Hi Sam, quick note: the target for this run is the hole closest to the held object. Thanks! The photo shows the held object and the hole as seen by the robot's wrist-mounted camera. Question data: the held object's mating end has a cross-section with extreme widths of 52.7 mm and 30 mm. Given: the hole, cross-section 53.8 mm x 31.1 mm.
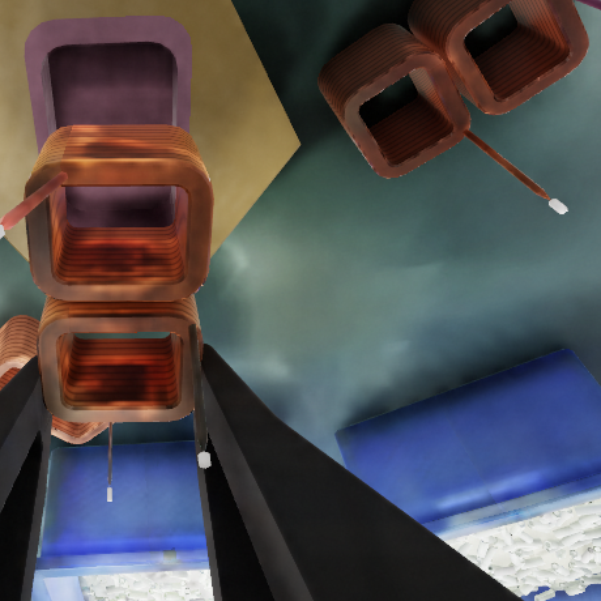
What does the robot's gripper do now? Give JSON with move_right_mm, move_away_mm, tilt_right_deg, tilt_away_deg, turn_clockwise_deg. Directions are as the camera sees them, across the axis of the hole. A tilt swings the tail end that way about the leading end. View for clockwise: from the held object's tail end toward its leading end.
{"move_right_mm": -2.0, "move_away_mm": -5.0, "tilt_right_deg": 1, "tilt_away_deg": 11, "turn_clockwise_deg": -2}

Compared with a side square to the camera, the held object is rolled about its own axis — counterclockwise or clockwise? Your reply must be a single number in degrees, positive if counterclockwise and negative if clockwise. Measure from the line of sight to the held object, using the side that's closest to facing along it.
2

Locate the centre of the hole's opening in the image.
[113, 152]

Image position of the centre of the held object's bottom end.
[121, 249]

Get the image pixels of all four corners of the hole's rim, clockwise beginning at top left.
[36, 45], [178, 40], [174, 236], [62, 240]

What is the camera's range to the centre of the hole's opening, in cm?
14.1 cm

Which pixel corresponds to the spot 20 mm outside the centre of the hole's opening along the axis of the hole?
[112, 195]

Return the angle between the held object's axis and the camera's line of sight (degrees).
27

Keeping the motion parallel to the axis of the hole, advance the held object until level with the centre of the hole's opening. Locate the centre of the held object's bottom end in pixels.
[121, 170]
